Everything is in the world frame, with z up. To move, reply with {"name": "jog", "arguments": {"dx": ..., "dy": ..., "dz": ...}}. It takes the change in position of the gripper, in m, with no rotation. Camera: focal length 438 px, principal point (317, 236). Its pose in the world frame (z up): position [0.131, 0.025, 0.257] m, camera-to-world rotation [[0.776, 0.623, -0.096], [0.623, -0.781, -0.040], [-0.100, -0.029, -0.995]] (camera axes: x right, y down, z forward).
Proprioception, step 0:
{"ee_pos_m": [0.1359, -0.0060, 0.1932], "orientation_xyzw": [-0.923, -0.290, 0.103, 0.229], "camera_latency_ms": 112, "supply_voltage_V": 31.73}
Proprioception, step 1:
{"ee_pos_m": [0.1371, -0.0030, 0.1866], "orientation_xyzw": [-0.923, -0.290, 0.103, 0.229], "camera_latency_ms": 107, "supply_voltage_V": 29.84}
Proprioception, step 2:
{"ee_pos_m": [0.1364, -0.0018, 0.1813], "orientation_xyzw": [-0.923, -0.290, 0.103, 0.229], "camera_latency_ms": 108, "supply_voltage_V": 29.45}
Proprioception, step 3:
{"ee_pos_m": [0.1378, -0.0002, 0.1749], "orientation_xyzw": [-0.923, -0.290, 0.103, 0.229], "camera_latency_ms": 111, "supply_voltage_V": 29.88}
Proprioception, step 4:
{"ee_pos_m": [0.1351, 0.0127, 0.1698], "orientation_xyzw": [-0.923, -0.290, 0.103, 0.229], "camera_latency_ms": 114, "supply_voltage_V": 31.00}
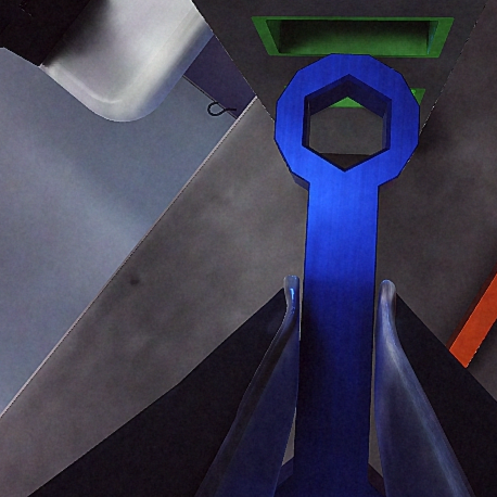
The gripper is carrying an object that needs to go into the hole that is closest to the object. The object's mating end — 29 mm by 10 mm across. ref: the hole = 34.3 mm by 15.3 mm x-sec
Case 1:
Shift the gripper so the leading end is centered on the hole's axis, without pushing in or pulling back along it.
{"name": "jog", "arguments": {"dx": 0.0001, "dy": 0.0001, "dz": 0.0002}}

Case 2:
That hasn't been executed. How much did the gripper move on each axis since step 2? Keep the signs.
[-0.0013, 0.0145, -0.0115]
